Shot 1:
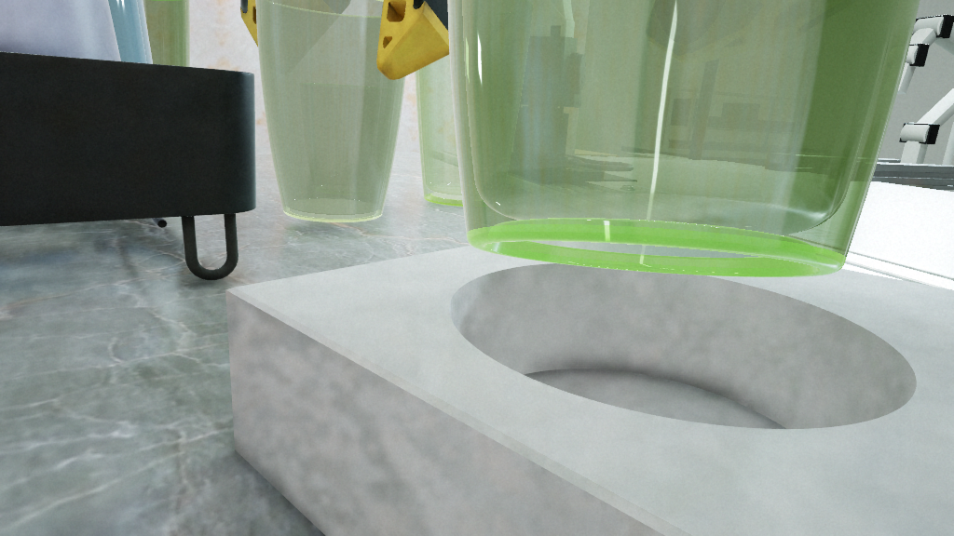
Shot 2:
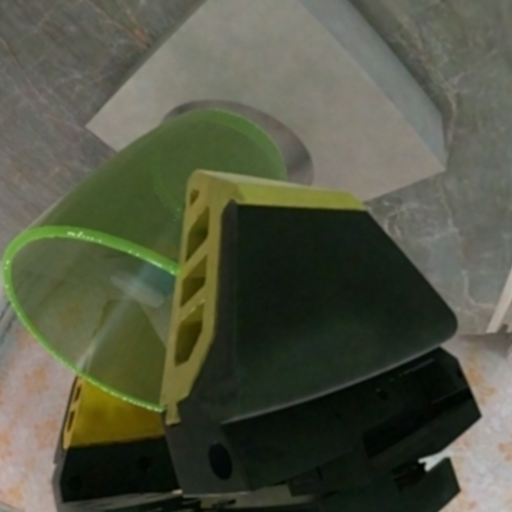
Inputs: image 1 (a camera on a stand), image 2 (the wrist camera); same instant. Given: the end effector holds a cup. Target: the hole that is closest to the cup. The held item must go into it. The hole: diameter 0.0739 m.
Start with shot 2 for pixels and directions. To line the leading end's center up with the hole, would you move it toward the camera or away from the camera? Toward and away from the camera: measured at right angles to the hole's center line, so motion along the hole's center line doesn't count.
Away
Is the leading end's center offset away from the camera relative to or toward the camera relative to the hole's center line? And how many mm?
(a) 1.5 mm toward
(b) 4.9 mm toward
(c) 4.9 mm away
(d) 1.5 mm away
a
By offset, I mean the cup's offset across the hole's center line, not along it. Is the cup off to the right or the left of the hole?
It's off to the left.
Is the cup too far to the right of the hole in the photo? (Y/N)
N
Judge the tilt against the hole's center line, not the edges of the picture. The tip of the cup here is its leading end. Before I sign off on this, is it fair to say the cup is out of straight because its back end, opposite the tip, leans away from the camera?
No
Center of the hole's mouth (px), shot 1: x=658, y=317
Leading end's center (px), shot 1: x=639, y=262
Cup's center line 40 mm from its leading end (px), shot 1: x=655, y=41
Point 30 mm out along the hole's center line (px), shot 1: x=684, y=143
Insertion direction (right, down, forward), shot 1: [-0.06, 0.96, 0.26]
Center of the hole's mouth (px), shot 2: x=232, y=163
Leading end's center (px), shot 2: x=217, y=172
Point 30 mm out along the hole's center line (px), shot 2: x=210, y=217
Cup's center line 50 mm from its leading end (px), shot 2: x=175, y=249
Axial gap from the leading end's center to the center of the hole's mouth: 9.1 mm
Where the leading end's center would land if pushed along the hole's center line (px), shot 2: x=223, y=157
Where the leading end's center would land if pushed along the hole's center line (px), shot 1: x=632, y=310
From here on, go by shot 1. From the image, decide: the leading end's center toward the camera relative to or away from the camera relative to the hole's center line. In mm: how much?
Away, 1.4 mm
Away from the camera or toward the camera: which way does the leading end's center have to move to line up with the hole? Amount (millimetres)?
Toward, 1.4 mm
